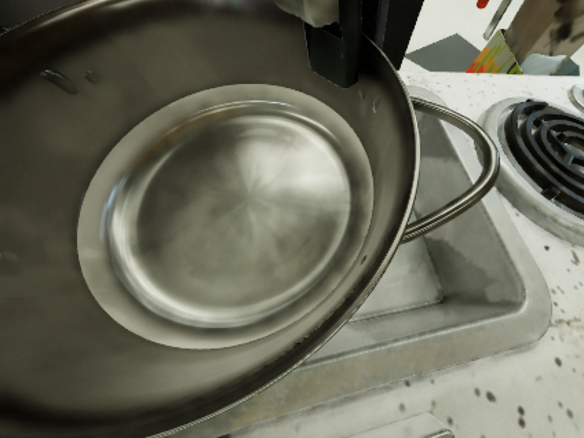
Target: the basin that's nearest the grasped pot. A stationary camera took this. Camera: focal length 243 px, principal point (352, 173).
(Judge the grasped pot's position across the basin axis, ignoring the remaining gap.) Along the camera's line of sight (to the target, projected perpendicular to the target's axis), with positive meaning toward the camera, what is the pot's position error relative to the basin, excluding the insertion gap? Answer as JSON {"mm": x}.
{"mm": 4.1}

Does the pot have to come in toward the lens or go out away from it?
out

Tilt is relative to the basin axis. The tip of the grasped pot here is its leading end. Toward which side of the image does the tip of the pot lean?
Right

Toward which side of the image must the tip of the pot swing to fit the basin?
Left

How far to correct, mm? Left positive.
-24.8 mm

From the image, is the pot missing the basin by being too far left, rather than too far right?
Yes

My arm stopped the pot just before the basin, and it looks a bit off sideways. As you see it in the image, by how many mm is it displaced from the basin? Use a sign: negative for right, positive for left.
+24.8 mm

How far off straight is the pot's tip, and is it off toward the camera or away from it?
6°, away from the camera
